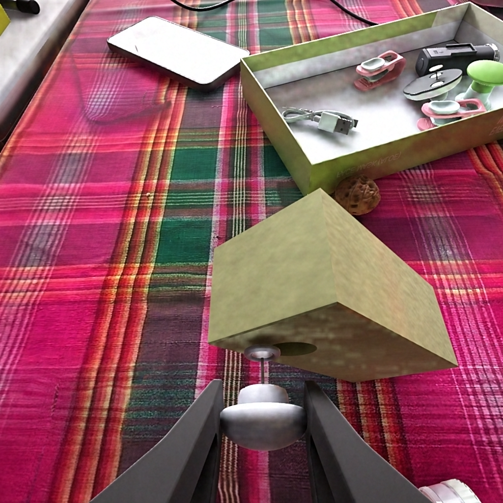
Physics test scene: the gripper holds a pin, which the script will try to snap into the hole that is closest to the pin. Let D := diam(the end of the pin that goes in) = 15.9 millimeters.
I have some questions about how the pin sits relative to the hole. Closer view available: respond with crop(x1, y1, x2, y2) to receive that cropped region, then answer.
crop(170, 280, 380, 490)
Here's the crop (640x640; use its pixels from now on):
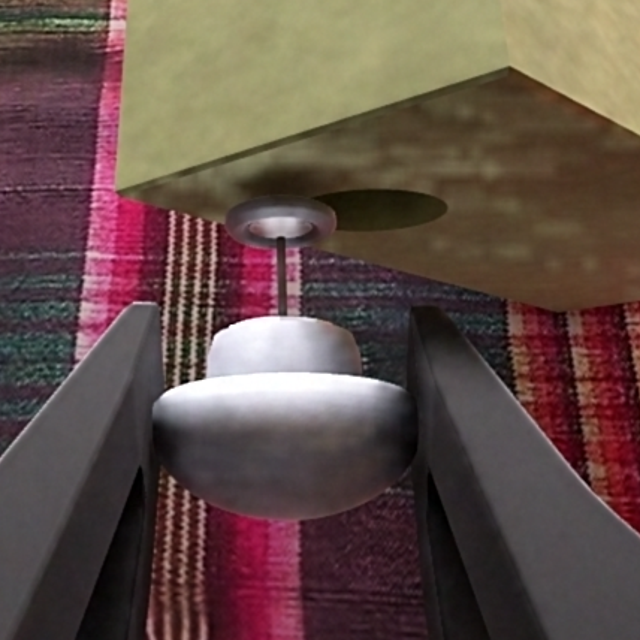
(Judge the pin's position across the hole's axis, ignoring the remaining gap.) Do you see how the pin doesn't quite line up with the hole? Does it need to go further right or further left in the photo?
It needs to go further right.
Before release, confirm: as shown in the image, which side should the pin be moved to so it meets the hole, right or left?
Right
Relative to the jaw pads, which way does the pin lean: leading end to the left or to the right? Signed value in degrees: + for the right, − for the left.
-1
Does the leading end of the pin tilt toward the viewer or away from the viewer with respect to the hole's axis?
Away
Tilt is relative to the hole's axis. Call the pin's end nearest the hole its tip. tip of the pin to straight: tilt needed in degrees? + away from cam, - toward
-5°
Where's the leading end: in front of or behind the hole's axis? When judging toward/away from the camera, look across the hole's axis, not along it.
In front
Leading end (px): [280, 207]
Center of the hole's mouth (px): [369, 211]
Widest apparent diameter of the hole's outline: 156 px
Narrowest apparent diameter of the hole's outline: 42 px
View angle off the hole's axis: 75°
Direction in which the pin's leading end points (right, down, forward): [-0.01, -0.80, 0.60]
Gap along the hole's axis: 2.6 mm
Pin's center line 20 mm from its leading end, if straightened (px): [283, 403]
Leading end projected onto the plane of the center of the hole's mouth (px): [279, 185]
